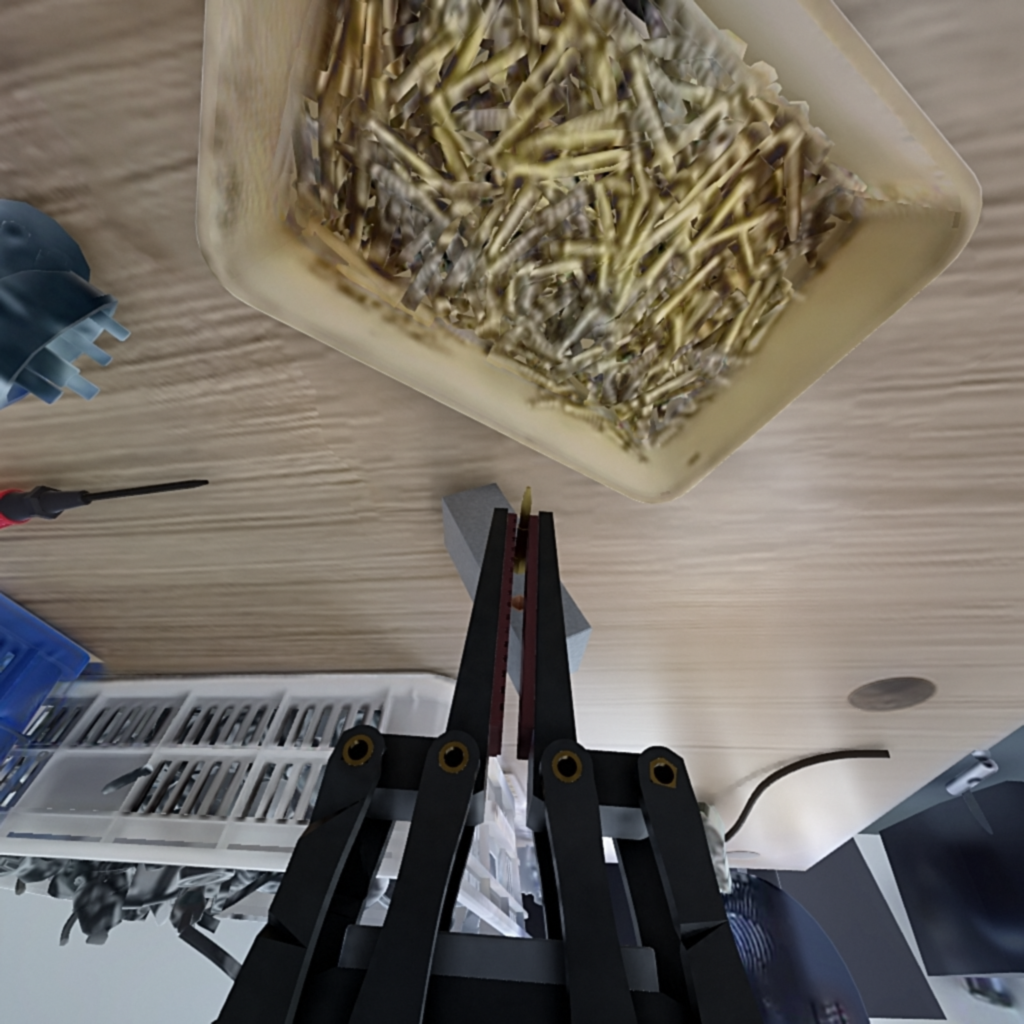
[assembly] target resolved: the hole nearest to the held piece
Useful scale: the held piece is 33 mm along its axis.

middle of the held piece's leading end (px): (518, 569)
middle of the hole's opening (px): (519, 603)
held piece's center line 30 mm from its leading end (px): (527, 495)
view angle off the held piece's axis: 54°
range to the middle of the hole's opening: 20.4 cm
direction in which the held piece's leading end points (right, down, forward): [-0.09, 0.87, 0.49]
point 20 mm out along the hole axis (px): (523, 573)
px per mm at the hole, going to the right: 2.4
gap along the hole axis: 32 mm
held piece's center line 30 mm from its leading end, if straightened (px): (525, 510)
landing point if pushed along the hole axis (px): (512, 617)
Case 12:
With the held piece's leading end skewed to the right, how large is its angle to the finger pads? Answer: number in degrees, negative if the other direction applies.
-2
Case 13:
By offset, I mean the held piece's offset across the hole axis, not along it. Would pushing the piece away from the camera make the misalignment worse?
No
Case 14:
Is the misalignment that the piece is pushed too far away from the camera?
No
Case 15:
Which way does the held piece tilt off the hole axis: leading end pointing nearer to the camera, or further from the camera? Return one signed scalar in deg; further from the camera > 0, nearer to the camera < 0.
-16
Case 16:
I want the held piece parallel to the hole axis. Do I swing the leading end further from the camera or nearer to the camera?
further
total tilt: 16°
